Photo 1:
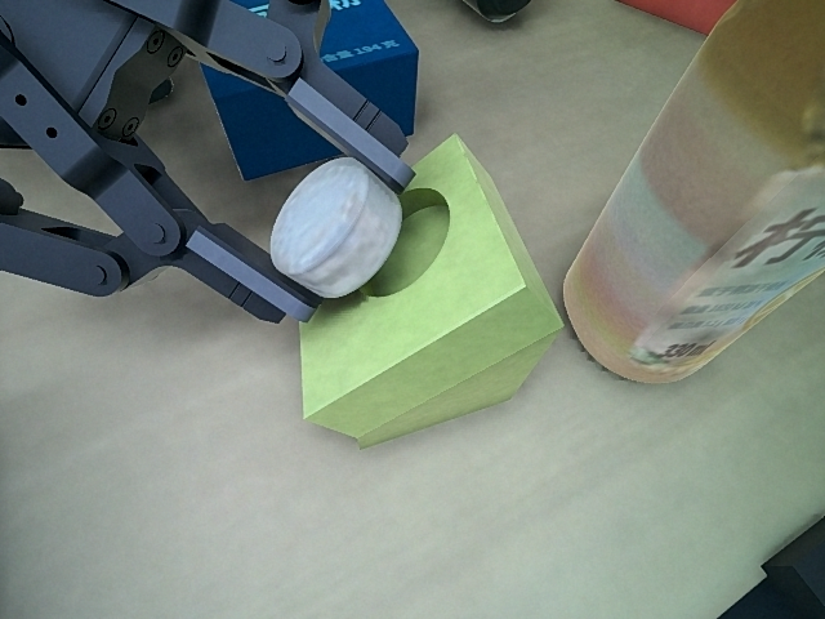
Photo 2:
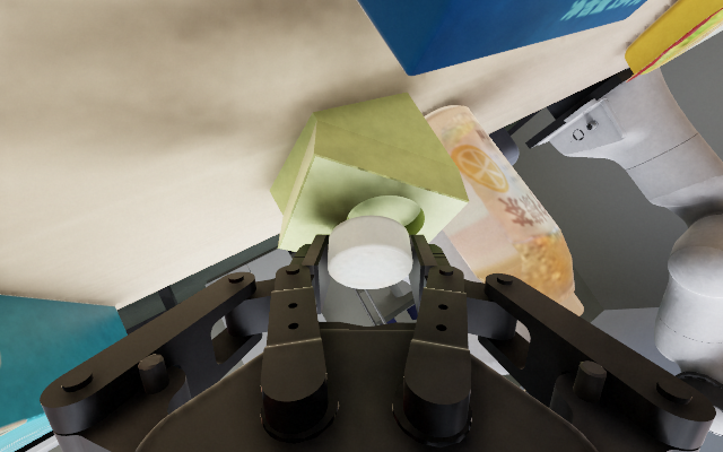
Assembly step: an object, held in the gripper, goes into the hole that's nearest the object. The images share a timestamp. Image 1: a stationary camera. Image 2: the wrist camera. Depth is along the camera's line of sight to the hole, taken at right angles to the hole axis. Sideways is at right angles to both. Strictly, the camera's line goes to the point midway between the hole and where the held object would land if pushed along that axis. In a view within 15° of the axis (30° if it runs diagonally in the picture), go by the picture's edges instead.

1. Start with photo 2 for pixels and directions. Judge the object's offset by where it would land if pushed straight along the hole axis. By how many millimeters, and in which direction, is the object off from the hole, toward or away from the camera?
2.0 mm toward the camera

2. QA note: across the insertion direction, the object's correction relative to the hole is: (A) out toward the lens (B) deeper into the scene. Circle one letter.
B

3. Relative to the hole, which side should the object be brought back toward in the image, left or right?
Right
